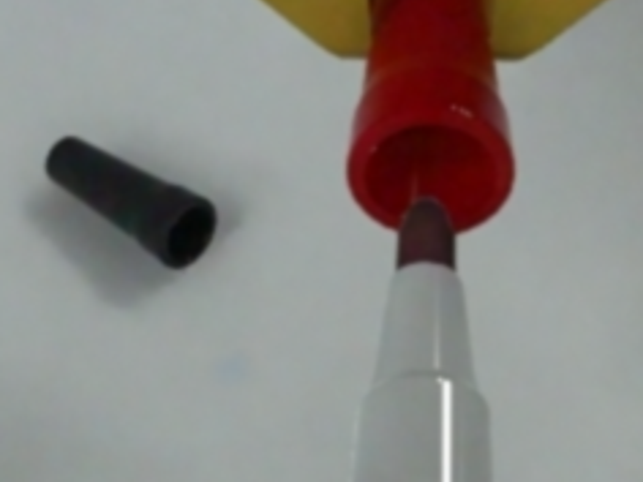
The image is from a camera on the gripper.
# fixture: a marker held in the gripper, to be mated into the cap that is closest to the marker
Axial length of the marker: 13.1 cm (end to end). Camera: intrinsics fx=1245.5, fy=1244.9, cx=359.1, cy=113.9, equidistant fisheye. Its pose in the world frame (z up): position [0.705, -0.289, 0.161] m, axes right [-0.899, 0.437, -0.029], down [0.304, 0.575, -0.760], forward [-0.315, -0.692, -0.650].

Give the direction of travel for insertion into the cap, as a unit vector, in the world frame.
[-0.48, -0.88, -0.05]
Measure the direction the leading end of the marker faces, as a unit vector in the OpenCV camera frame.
[0.05, -0.69, 0.72]
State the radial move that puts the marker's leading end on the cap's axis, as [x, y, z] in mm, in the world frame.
[-0.3, 0.2, -0.5]
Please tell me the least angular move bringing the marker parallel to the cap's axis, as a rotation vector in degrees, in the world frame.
[5, -3, 0]
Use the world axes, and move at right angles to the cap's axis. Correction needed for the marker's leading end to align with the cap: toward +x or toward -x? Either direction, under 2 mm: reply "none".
none
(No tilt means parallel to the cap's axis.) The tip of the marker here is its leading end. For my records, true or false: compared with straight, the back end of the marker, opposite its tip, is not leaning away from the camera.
False
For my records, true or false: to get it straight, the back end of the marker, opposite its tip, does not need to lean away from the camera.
True
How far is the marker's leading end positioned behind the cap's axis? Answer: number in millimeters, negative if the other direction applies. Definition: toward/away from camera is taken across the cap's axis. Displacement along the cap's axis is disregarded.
-0.5
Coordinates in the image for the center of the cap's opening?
[430, 177]
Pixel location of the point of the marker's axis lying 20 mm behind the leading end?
[423, 414]
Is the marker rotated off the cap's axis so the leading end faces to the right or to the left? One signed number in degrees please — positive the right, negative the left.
0
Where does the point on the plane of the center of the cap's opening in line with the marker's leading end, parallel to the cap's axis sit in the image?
[427, 172]
